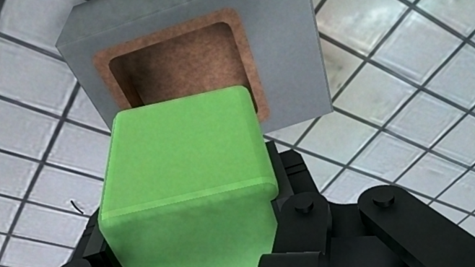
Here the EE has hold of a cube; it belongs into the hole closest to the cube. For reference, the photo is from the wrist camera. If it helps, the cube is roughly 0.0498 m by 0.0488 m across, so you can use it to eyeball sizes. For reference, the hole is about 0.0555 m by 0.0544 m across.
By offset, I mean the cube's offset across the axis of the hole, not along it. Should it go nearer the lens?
Yes
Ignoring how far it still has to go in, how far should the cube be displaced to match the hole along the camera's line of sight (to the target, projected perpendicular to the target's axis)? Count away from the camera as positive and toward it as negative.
-2 mm
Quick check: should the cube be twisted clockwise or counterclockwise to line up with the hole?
counterclockwise
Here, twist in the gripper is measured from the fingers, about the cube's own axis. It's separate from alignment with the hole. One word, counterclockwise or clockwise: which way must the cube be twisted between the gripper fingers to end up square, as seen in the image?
counterclockwise
